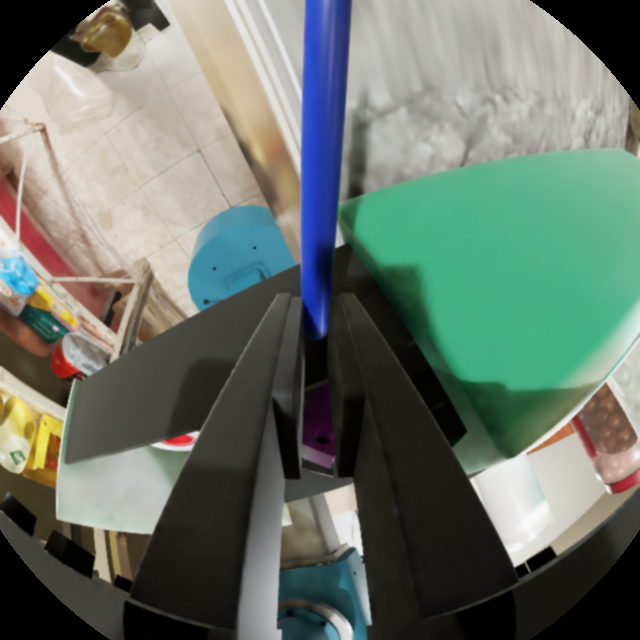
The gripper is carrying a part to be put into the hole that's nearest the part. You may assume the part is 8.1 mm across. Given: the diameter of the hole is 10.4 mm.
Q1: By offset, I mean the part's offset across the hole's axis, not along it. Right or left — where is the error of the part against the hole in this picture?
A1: Left

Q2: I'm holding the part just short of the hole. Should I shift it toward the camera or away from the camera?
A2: I should shift it toward the camera.

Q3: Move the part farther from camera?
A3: No
